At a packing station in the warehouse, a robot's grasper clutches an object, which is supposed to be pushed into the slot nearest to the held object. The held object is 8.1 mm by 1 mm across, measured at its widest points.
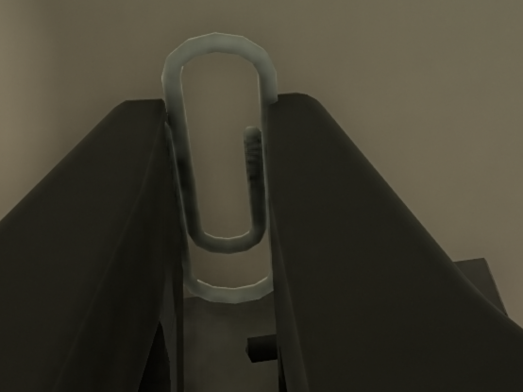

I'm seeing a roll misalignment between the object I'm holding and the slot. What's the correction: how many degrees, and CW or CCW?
7° CCW
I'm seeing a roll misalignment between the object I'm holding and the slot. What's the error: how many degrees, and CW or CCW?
7° CW
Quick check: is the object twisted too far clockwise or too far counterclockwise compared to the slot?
clockwise
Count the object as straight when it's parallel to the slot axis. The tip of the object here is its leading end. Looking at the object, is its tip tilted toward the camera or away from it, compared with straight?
away
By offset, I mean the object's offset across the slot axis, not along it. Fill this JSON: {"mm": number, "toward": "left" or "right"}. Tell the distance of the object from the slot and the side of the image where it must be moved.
{"mm": 5, "toward": "right"}
